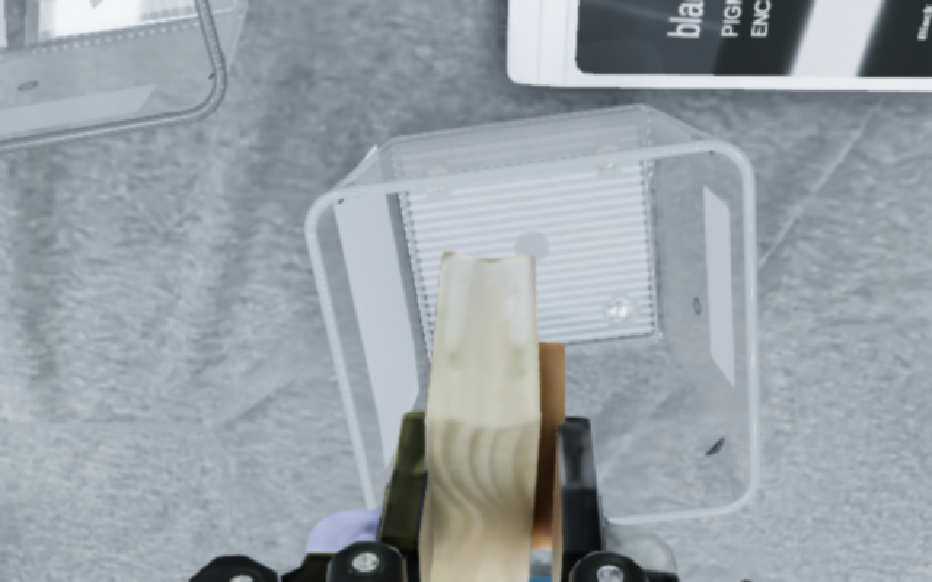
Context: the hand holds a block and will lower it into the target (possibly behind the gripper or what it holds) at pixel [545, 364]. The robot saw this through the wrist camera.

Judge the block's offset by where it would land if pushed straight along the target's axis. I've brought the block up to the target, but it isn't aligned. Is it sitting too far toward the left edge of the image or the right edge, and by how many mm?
The left edge, 13.5 mm

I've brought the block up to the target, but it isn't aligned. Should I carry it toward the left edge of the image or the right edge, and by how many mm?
The right edge, 13.5 mm

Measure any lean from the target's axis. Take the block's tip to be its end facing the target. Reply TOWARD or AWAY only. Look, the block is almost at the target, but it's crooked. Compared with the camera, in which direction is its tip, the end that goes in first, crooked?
TOWARD

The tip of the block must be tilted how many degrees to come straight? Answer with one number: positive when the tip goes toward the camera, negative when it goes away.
-12°

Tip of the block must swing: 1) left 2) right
1

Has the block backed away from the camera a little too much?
No

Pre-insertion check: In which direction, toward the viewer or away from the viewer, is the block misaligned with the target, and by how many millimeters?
Toward the viewer, 12.4 mm
